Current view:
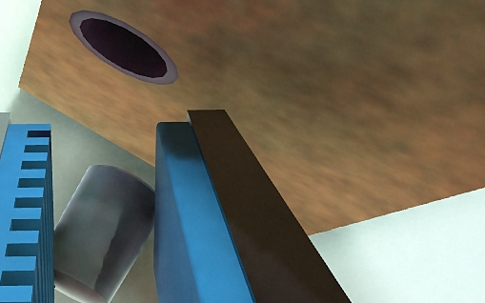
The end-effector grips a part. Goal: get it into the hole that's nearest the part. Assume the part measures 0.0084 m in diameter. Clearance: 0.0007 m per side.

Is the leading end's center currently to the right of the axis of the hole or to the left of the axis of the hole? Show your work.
Leading end at [127, 183], hole at [123, 49]
Gap along the axis ≈ 11.2 mm
Pushed straight in, it lands at [179, 90]
Its miss has a component of 69.0 px right
Scale that way ≈ 9.95 px/mm
Offset = 69.0 / 9.95 = 6.9 mm
Answer: right
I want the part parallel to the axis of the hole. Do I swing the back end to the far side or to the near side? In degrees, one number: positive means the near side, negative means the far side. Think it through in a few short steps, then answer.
Leading end at [127, 183]
10 mm back along its center line: [81, 270]
If it were straight, that would be at [79, 270]
The difference has a component of 1.0 px to the near side
At about 1.4 px/mm, that's 1.0 / 1.4 = 0.7 mm
Its back end leans asin(0.7 / 10) = 4° that way, so its leading end points to the far side
Answer: -4
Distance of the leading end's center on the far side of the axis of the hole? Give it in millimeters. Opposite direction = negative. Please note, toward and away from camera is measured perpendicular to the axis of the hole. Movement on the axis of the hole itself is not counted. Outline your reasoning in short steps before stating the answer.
Leading end at [127, 183], hole at [123, 49]
Gap along the axis ≈ 11.2 mm
Pushed straight in, it lands at [179, 90]
Its miss has a component of 7.7 px to the far side
Scale that way ≈ 3.58 px/mm
Offset = 7.7 / 3.58 = 2.2 mm
Answer: 2.2
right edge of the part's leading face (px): [165, 204]
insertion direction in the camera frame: [0.47, -0.86, 0.17]
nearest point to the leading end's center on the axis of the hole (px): [69, 144]
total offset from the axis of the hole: 7.3 mm
